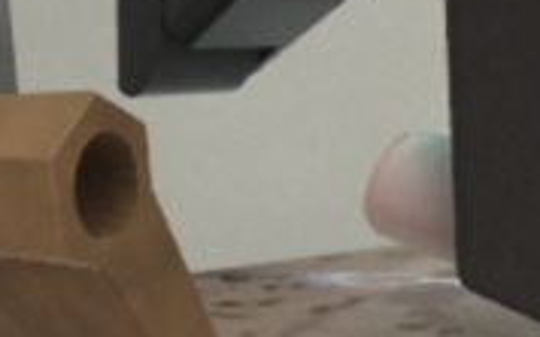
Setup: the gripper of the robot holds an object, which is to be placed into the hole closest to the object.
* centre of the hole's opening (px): (107,187)
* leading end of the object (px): (390,179)
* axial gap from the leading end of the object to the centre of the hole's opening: 28.9 mm
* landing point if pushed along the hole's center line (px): (153,172)
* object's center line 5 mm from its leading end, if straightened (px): (441,181)

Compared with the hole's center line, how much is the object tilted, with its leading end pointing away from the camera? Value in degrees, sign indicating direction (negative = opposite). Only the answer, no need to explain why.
8

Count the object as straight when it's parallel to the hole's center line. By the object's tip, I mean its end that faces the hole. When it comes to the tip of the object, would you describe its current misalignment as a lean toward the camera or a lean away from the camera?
Away

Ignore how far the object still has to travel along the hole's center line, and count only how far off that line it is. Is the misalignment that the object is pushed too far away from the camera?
Yes

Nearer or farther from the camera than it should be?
farther
